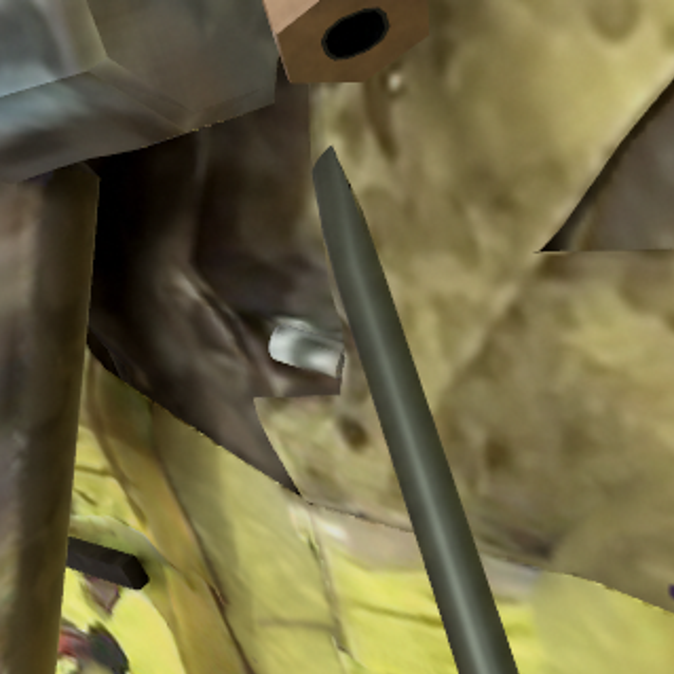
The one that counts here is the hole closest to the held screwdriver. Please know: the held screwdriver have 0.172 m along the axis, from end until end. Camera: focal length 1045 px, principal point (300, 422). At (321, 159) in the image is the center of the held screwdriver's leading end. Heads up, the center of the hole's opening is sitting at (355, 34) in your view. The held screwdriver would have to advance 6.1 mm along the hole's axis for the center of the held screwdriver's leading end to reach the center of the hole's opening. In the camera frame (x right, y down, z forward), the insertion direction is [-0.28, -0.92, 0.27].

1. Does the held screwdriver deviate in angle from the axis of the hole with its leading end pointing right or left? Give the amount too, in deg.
0 degrees
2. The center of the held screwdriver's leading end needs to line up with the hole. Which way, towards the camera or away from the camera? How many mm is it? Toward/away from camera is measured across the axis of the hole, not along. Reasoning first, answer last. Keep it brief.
Leading end at (321, 159), hole at (355, 34)
Gap along the axis ≈ 6.1 mm
Pushed straight in, it lands at (304, 108)
Its miss has a component of 50.1 px away from the camera
Scale that way ≈ 5.68 px/mm
Offset = 50.1 / 5.68 = 8.8 mm
Answer: towards, 8.8 mm
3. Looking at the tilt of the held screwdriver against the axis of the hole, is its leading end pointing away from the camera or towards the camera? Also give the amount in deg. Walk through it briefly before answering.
If it were straight, the held screwdriver would be seen about 62° from end-on
It's seen about 53° from end-on
Its back end leans 62 - 53 = 9° towards the camera, so its leading end points away from the camera
Answer: away, 9 degrees
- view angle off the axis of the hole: 56 degrees
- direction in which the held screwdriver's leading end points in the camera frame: [-0.25, -0.88, 0.40]
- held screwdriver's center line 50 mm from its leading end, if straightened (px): (483, 640)
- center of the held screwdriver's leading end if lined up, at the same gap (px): (375, 89)
